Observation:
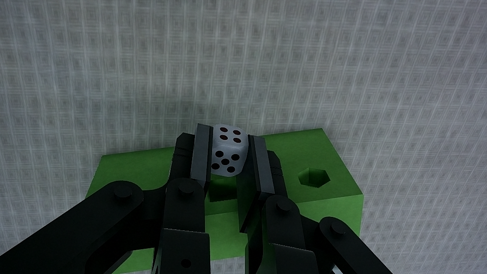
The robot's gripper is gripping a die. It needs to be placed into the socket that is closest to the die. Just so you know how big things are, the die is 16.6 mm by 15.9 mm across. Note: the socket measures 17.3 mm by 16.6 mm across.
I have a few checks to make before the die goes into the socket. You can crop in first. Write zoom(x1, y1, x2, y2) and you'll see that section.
zoom(170, 120, 290, 240)
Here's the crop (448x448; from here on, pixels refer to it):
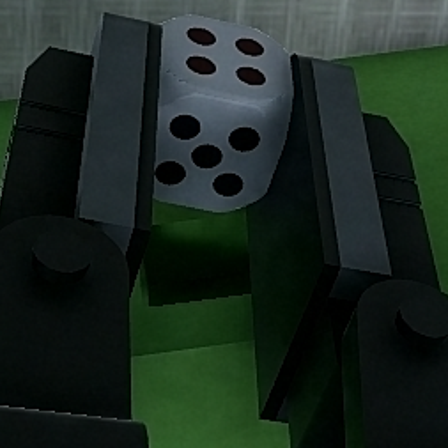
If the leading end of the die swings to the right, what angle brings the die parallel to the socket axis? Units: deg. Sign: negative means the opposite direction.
20
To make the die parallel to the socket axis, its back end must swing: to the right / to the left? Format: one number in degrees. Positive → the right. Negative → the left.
-20
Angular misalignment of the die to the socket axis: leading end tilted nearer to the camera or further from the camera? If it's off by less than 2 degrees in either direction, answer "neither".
further
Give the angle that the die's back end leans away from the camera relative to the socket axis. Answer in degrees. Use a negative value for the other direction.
-7
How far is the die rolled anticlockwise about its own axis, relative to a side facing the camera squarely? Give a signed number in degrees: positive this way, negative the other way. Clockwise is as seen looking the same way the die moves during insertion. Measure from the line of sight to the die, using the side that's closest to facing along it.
11
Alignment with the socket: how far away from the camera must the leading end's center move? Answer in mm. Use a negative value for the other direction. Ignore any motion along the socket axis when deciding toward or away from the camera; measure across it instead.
4
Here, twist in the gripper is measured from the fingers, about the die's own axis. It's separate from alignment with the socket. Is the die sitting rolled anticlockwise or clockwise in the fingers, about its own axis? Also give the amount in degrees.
0 degrees
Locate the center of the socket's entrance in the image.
(207, 257)
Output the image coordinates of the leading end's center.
(189, 167)
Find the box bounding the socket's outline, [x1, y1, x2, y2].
[138, 209, 281, 308]
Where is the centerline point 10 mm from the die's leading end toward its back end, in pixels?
(210, 101)
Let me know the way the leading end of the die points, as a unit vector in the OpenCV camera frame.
[-0.28, 0.79, 0.54]
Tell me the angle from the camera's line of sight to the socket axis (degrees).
52 degrees
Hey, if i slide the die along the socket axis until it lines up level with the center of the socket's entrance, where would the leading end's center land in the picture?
(203, 275)
